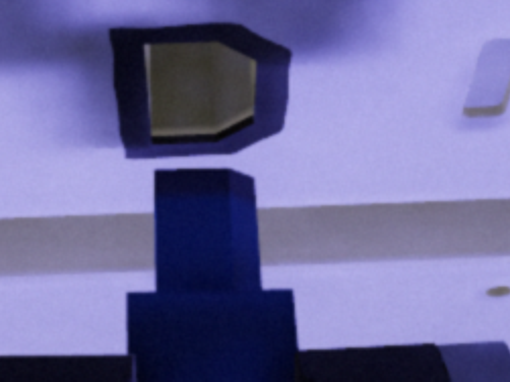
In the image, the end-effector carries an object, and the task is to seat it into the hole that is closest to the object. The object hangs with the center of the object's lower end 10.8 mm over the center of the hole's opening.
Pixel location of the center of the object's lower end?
[206, 207]
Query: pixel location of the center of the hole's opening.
[201, 95]
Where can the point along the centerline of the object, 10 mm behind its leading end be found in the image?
[210, 328]
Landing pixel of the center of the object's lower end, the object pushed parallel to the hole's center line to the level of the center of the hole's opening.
[201, 94]
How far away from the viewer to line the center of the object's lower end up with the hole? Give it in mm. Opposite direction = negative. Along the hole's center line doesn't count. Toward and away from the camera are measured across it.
0.2
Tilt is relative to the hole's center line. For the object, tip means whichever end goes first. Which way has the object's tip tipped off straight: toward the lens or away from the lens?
Toward the lens, by 3°.
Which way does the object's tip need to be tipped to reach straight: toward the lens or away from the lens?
Away from the lens, by 3°.
